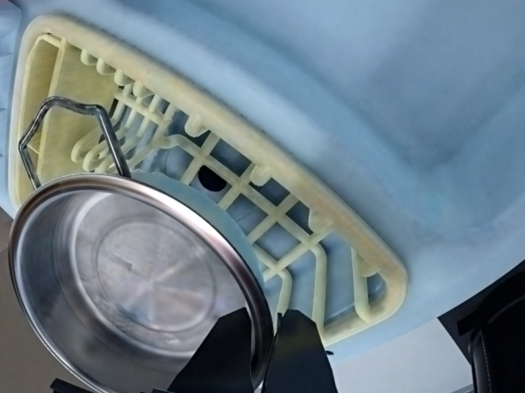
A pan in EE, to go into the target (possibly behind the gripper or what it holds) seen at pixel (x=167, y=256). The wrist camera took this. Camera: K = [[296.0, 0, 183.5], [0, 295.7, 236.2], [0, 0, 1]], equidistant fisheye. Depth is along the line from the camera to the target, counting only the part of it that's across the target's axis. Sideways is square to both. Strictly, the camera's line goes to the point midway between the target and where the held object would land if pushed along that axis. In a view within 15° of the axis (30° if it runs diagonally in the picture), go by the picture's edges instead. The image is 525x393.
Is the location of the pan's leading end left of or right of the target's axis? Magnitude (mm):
Right, 1 mm
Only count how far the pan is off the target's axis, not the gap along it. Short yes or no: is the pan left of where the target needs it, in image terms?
No
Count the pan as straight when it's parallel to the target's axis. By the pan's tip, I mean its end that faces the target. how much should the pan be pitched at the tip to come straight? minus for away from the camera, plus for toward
+15.1°
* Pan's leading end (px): (151, 281)
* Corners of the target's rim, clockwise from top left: (66, 38), (402, 299), (227, 375), (34, 228)
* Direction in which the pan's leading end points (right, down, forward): [0.33, -0.40, 0.86]
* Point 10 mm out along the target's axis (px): (156, 271)
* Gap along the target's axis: 15 mm
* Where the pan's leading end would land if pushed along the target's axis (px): (168, 258)
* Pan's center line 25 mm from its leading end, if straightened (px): (117, 327)
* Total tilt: 15.2 degrees
